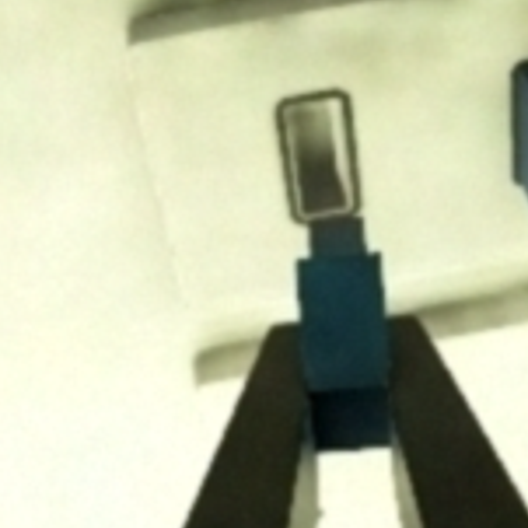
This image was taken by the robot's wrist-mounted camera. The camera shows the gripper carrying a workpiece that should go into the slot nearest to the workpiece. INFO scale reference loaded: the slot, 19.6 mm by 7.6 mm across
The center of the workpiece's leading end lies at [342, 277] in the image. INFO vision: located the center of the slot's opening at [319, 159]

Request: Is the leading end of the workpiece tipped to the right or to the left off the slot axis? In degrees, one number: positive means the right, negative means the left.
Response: 8
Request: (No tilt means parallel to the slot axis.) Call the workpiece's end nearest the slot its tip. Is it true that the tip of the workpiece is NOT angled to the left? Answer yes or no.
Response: yes
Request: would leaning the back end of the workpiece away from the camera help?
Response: yes
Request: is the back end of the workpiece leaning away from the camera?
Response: no
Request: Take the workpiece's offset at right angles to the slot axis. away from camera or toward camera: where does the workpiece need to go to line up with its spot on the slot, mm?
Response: away from camera, 3 mm
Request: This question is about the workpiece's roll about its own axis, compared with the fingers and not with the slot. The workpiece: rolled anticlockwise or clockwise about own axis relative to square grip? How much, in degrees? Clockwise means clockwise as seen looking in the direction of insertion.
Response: 1° anticlockwise
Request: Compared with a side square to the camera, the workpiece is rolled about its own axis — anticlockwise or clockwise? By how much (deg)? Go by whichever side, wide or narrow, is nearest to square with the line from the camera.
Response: 2° anticlockwise
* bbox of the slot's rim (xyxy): [286, 99, 350, 216]
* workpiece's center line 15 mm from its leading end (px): [347, 356]
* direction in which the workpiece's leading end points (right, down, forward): [0.01, -0.69, 0.72]
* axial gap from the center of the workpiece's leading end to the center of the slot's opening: 32 mm
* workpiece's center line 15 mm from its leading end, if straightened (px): [365, 355]
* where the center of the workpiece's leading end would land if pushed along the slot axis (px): [303, 148]
